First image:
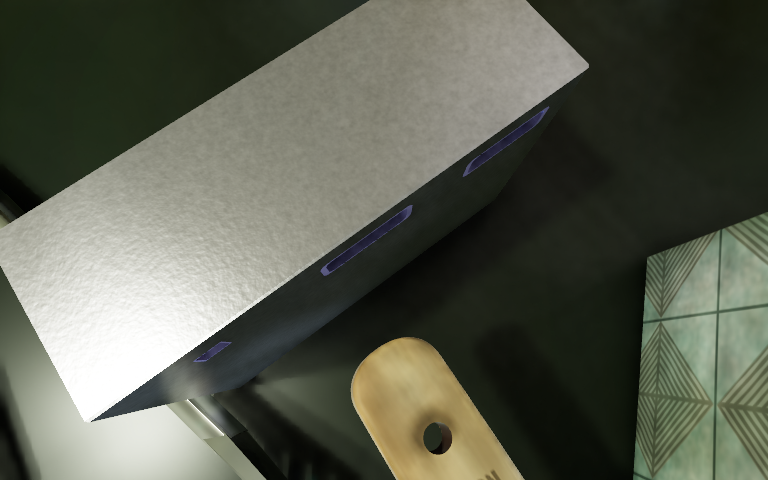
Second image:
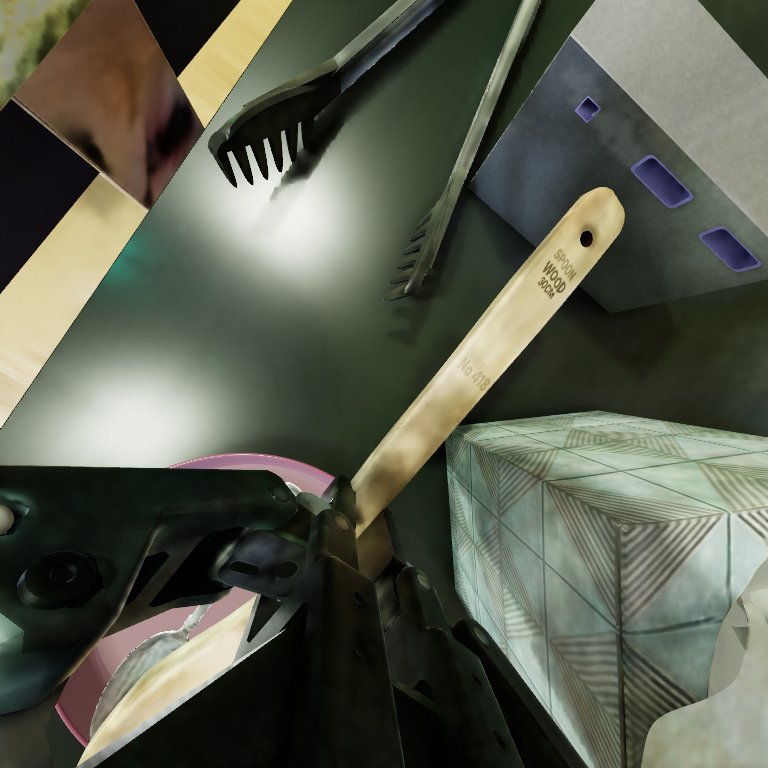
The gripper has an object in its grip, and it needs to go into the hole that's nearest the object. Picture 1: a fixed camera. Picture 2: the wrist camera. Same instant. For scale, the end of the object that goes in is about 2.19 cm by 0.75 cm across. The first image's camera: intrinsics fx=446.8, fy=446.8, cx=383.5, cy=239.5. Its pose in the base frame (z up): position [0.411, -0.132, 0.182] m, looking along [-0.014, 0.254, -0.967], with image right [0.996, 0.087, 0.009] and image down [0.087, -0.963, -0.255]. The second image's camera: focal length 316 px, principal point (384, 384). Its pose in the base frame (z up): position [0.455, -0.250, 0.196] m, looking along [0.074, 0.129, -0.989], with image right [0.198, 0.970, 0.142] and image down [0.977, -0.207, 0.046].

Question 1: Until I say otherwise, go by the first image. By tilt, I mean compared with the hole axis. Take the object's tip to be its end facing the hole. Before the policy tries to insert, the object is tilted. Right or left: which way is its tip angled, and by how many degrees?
Right, 3 degrees
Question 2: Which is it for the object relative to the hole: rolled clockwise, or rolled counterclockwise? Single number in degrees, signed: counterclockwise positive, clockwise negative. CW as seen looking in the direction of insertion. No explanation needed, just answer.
-11
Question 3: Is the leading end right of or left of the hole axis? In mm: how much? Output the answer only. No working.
12.9 mm left
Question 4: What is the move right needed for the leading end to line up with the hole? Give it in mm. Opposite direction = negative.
+12.9
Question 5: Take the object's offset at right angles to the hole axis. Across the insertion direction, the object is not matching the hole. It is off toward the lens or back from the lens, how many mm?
Toward the lens, 1.2 mm.
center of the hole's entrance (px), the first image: (367, 240)
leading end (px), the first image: (377, 348)
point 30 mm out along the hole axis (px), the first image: (447, 345)
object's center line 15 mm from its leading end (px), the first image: (415, 408)
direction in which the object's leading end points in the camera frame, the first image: [-0.55, -0.81, 0.19]
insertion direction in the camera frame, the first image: [-0.60, -0.78, 0.20]
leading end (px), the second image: (611, 201)
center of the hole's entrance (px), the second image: (661, 182)
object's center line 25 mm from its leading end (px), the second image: (573, 248)
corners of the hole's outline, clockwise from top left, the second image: (632, 170), (652, 156), (692, 195), (669, 207)
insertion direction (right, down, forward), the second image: [0.59, -0.80, 0.05]
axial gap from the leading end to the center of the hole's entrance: 21.3 mm
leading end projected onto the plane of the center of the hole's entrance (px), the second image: (640, 160)
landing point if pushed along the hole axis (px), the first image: (322, 272)
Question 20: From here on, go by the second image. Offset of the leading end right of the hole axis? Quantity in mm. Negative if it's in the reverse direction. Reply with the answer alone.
-11.6
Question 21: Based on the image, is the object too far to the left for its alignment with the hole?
Yes
